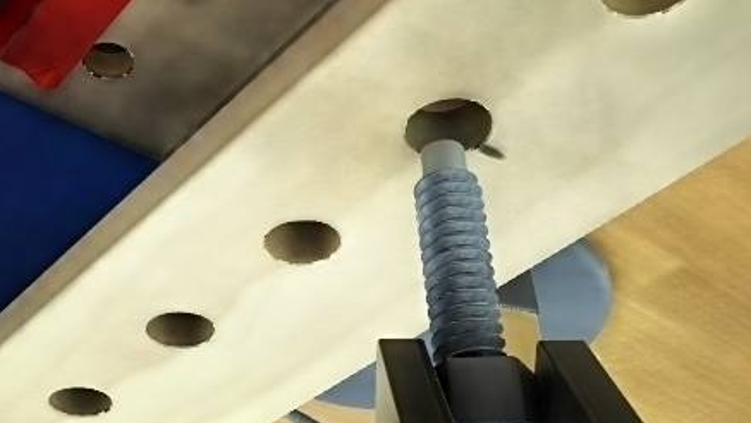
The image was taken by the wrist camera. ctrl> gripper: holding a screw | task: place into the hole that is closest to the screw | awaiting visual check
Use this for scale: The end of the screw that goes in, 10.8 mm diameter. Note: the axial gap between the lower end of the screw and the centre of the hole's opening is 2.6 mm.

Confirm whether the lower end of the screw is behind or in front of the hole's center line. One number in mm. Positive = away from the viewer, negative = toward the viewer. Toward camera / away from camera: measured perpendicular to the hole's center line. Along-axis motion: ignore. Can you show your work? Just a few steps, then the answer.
Leading end at (442, 150), hole at (448, 128)
Gap along the axis ≈ 2.6 mm
Pushed straight in, it lands at (440, 138)
Its miss has a component of 8.0 px away from the viewer
Scale that way ≈ 3.83 px/mm
Offset = 8.0 / 3.83 = 2.1 mm
=> 2.1
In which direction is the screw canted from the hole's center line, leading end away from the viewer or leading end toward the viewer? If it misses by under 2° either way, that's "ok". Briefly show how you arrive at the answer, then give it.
If it were straight, the screw would be seen about 51° from end-on
It's seen about 57° from end-on
Its back end leans 57 - 51 = 6° away from the viewer, so its leading end points toward the viewer
=> Toward
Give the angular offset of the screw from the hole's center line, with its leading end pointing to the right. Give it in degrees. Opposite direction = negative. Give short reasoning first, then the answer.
Leading end at (442, 150)
30 mm back along its center line: (463, 312)
If it were straight, that would be at (464, 303)
The difference has a component of 2.3 px to the left
At about 6.67 px/mm, that's 2.3 / 6.67 = 0.3 mm
Its back end leans asin(0.3 / 30) = 1° that way, so its leading end points to the right
=> 1
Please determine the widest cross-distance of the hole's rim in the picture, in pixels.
88 px
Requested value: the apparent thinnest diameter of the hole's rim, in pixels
56 px
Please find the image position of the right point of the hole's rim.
(492, 121)
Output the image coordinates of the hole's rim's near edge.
(444, 100)
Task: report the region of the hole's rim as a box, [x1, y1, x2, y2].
[405, 99, 492, 156]
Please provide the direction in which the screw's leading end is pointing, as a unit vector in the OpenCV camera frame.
[-0.03, -0.85, 0.52]
